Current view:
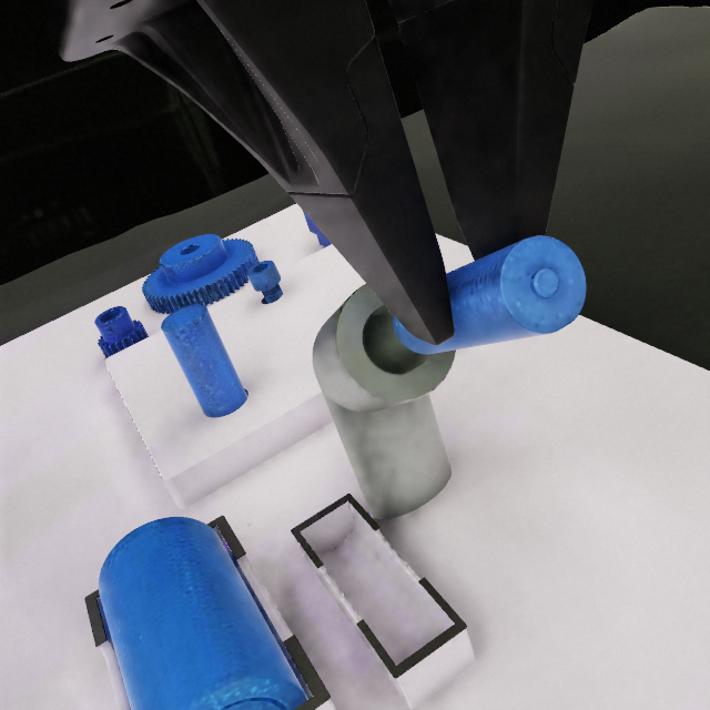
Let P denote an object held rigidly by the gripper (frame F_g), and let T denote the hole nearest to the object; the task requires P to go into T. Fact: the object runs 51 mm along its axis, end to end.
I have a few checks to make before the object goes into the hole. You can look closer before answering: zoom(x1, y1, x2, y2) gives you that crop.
zoom(310, 210, 530, 430)
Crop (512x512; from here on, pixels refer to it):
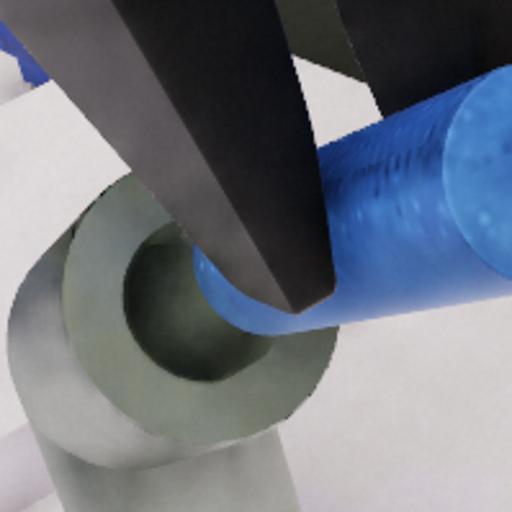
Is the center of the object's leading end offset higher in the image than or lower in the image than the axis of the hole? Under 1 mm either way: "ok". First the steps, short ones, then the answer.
Leading end at [265, 256], hole at [204, 298]
Gap along the axis ≈ 4.1 mm
Pushed straight in, it lands at [251, 265]
Its miss has a component of 34.9 px up in the image
Scale that way ≈ 10.42 px/mm
Offset = 34.9 / 10.42 = 3.3 mm
Answer: Higher
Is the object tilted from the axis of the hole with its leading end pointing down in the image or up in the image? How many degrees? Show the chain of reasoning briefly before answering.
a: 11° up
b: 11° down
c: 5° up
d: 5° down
Leading end at [265, 256]
30 mm back along its center line: [410, 213]
If it were straight, that would be at [393, 175]
The difference has a component of 36.9 px down in the image
At about 13.0 px/mm, that's 36.9 / 13.0 = 2.8 mm
Its rear end leans asin(2.8 / 30) = 5° that way, so its leading end points up in the image
Answer: c
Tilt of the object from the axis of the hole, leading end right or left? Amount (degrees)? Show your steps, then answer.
Leading end at [265, 256]
30 mm back along its center line: [410, 213]
If it were straight, that would be at [393, 175]
The difference has a component of 16.2 px right
At about 12.48 px/mm, that's 16.2 / 12.48 = 1.3 mm
Its rear end leans asin(1.3 / 30) = 2° that way, so its leading end points left
Answer: Left, 2°
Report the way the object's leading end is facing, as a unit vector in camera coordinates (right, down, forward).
[-0.27, 0.06, 0.96]
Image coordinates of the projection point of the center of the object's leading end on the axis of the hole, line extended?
[217, 290]
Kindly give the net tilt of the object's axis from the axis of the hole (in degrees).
6°
